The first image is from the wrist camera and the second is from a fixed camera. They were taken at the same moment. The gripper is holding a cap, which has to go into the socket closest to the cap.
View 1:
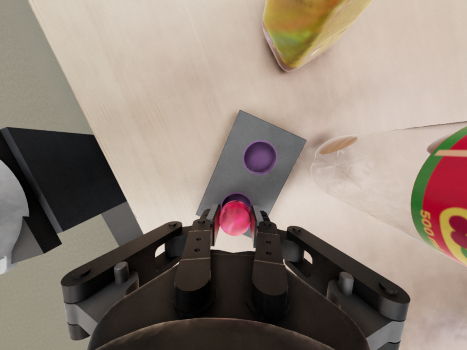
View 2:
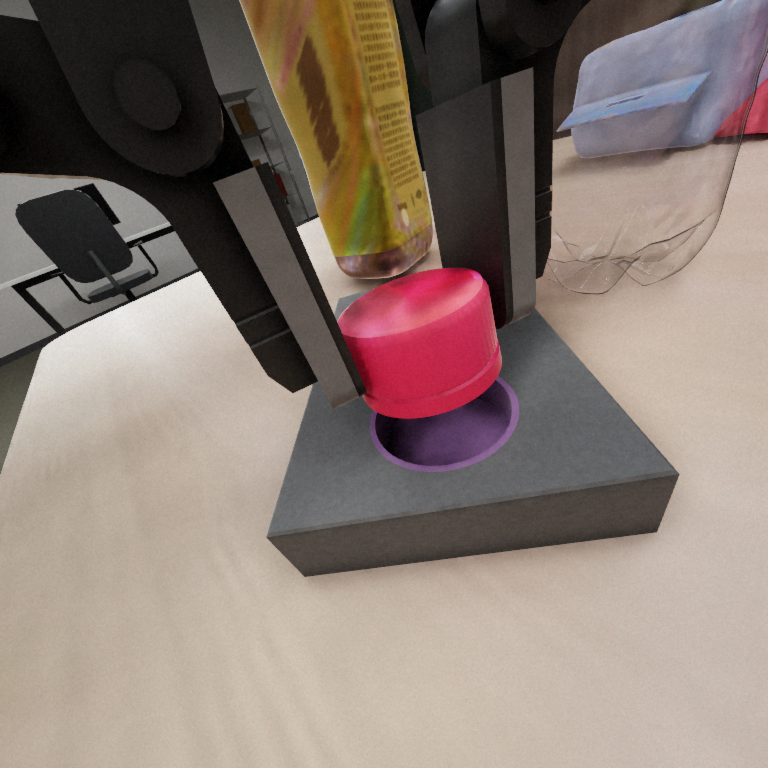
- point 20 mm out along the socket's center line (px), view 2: x=421, y=340
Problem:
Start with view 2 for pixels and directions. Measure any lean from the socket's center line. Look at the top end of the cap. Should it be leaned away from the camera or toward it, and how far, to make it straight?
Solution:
Toward the camera, 3 degrees
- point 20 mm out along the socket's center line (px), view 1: x=236, y=215
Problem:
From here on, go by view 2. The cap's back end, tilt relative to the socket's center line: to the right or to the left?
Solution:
left
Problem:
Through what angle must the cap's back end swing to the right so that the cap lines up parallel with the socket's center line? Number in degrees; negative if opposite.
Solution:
2
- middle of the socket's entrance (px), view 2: x=439, y=409
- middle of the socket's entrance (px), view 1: x=236, y=208
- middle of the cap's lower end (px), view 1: x=235, y=215
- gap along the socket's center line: 13.7 mm
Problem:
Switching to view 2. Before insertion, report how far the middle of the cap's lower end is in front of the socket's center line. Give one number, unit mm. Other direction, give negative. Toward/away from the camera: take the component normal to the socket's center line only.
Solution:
2.2
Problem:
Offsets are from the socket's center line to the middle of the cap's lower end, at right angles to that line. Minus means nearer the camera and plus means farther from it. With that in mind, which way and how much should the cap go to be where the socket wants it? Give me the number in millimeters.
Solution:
+2.2 mm
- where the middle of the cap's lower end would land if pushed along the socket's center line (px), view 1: x=235, y=209
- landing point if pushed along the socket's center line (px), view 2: x=439, y=415
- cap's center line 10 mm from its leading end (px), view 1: x=235, y=218
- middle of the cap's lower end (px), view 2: x=428, y=370
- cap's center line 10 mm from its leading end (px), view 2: x=416, y=329
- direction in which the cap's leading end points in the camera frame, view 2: [0.31, 0.79, 0.53]
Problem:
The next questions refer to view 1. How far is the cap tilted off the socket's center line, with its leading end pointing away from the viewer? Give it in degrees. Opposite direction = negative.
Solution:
3
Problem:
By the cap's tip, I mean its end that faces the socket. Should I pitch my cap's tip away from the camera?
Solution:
No.
